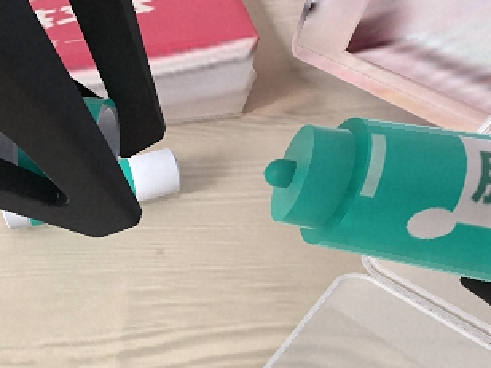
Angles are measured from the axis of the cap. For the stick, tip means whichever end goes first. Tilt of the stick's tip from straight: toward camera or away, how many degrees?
Toward, 3°
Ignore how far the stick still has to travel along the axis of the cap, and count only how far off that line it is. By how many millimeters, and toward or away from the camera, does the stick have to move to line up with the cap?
2 mm toward the camera.
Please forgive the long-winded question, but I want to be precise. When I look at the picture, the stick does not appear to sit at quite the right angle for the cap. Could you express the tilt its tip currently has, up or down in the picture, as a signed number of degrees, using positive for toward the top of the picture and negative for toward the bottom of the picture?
+5°
